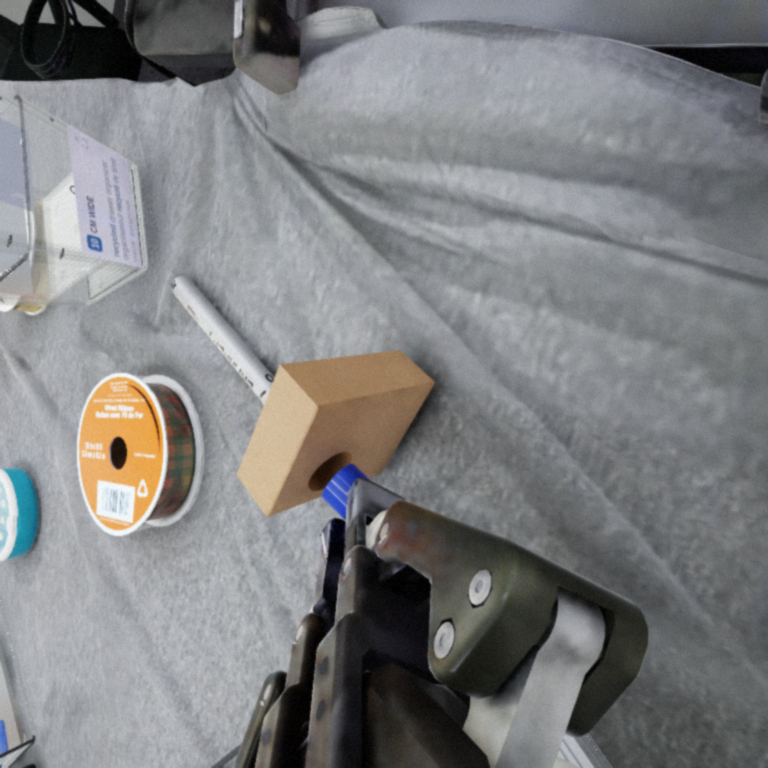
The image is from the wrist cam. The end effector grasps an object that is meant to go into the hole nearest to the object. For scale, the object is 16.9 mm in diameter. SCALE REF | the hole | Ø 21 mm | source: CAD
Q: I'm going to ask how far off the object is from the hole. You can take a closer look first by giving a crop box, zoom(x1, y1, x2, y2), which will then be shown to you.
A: zoom(280, 410, 390, 520)
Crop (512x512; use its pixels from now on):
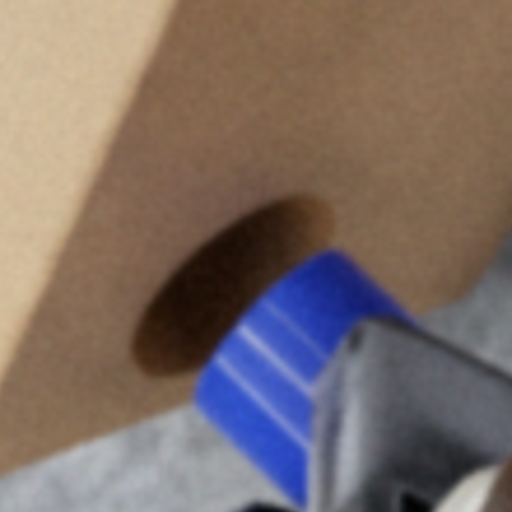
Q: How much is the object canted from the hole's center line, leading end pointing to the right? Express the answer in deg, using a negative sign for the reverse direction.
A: -6
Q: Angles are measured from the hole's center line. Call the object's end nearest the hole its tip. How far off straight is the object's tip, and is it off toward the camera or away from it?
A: 8°, toward the camera
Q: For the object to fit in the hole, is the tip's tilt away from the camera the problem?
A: No
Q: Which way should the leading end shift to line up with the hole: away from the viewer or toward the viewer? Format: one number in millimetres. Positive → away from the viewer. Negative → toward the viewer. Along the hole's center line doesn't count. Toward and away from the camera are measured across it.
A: 7.4
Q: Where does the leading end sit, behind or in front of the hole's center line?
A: In front
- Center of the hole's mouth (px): (235, 287)
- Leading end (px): (268, 327)
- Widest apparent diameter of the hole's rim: 255 px
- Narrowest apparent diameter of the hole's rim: 102 px
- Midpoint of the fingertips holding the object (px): (408, 494)
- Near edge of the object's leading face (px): (252, 305)
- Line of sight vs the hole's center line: 66°
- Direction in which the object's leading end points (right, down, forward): [-0.73, -0.61, 0.30]
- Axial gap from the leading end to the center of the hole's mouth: 7.8 mm
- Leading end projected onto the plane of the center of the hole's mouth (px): (211, 259)
